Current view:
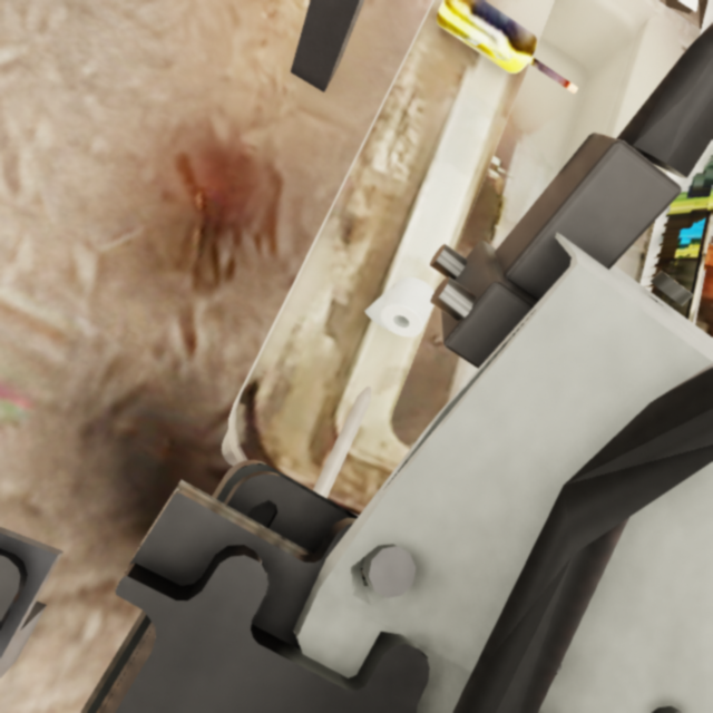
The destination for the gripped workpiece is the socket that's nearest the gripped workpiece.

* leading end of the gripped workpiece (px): (369, 386)
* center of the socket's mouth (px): (401, 321)
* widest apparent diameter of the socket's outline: 17 px
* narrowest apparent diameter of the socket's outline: 11 px
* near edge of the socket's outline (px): (403, 316)
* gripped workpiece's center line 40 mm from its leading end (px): (325, 481)
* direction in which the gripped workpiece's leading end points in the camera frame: [0.38, -0.76, 0.53]
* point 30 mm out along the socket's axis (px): (374, 377)
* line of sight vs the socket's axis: 52°

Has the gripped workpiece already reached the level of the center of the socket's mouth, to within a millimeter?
no
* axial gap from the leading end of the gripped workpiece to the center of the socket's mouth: 0.0369 m
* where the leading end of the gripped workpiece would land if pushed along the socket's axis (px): (404, 316)
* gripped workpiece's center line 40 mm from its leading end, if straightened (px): (323, 479)
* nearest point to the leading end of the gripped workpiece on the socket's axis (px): (367, 390)

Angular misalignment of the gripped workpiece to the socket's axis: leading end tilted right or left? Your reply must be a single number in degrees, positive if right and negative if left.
-1

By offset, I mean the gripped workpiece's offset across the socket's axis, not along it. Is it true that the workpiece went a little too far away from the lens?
No

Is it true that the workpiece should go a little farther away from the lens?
Yes
